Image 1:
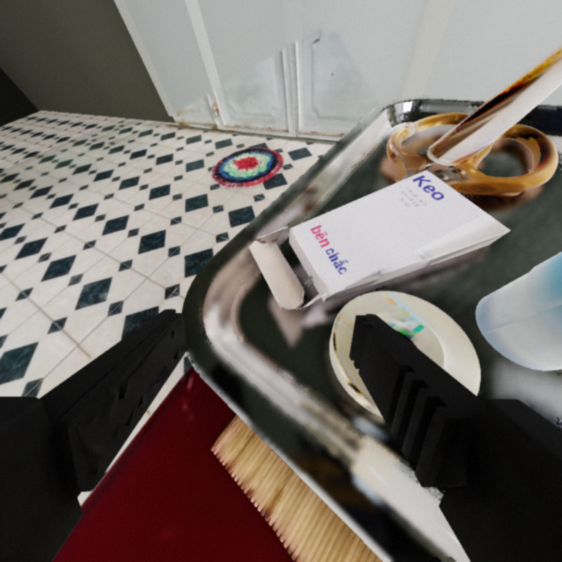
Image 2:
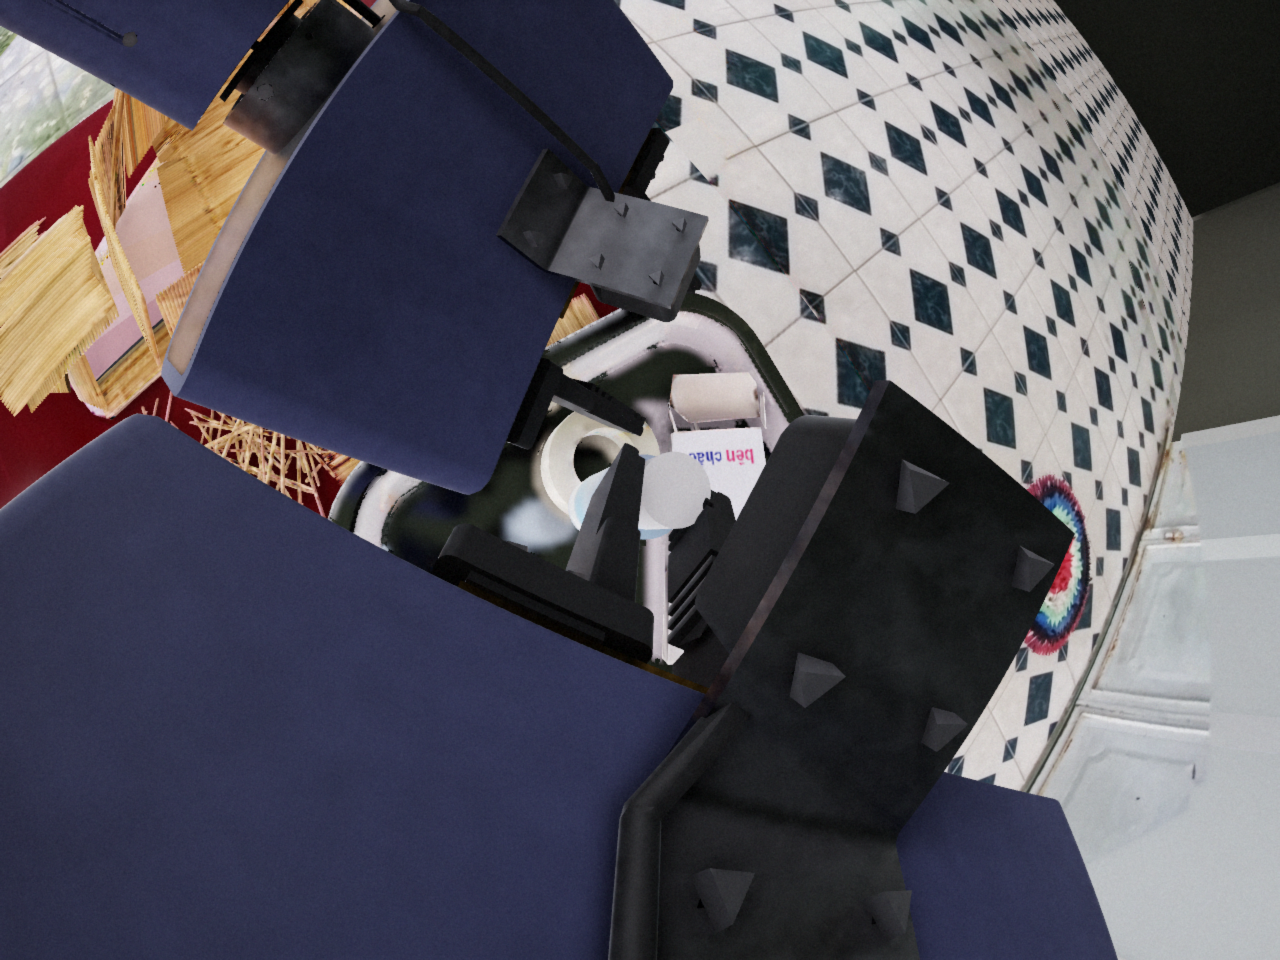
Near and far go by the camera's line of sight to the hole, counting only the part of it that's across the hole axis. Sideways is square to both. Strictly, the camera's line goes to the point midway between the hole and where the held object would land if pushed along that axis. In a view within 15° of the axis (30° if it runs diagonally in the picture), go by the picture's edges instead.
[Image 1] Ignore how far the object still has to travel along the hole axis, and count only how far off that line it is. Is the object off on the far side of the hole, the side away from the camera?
Yes

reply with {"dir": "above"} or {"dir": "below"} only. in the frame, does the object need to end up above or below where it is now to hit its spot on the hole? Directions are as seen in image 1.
{"dir": "above"}

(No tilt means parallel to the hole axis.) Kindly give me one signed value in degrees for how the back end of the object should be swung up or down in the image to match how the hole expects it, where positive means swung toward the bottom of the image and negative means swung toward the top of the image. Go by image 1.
-4°

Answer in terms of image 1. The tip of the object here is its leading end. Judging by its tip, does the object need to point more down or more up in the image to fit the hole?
down

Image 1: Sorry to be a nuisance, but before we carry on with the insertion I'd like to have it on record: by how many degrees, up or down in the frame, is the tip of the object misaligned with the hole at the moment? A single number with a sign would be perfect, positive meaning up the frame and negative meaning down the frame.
+4°
